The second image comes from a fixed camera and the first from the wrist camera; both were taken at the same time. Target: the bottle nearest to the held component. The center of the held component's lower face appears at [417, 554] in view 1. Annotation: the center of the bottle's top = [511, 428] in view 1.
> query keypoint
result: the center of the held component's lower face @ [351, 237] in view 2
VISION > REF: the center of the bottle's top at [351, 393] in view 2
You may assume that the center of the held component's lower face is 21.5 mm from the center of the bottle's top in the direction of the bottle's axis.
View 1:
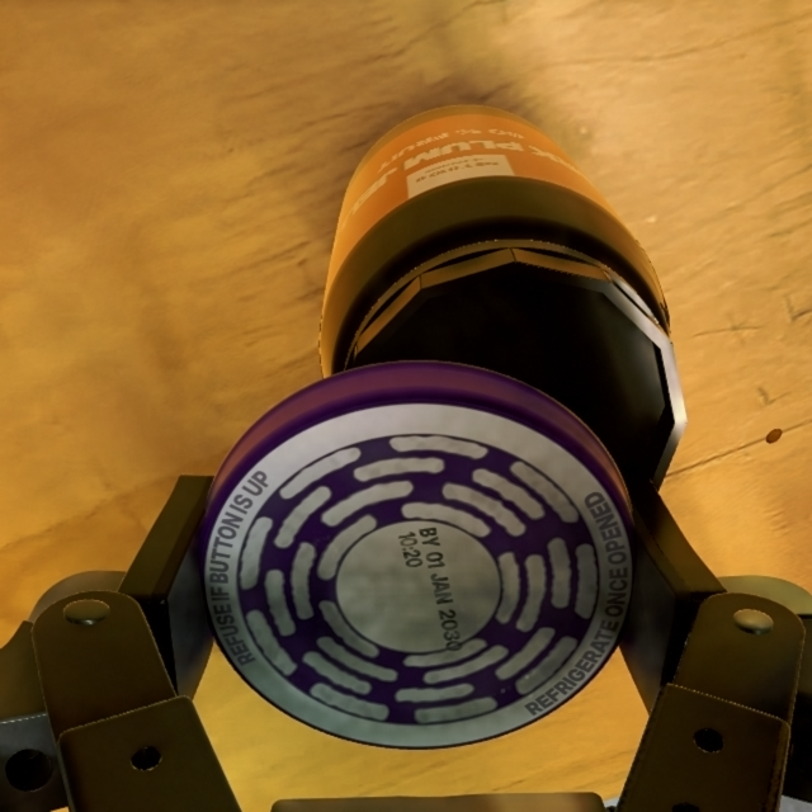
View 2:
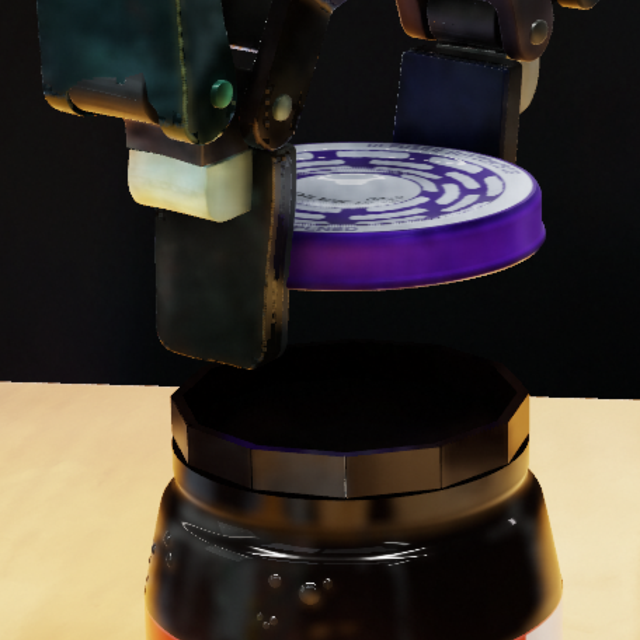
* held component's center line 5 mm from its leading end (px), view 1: [417, 574]
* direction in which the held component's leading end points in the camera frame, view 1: [0.00, -0.45, 0.89]
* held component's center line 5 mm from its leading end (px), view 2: [350, 209]
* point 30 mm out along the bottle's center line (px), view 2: [348, 220]
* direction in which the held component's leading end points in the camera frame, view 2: [0.00, 0.95, 0.30]
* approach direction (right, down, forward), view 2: [0.00, 0.95, 0.31]
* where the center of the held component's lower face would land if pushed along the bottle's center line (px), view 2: [353, 356]
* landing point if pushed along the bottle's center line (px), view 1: [415, 482]

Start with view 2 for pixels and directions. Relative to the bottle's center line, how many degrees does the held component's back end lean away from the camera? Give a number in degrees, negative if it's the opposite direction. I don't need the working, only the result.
0.5

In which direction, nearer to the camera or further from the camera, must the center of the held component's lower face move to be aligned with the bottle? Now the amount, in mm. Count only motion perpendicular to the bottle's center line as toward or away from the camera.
nearer, 20 mm

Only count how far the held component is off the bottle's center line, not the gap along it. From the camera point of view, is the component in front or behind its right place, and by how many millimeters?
Behind, 20 mm

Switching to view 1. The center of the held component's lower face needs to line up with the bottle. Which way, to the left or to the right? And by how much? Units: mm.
right, 18 mm

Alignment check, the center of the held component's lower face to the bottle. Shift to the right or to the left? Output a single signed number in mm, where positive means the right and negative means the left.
18
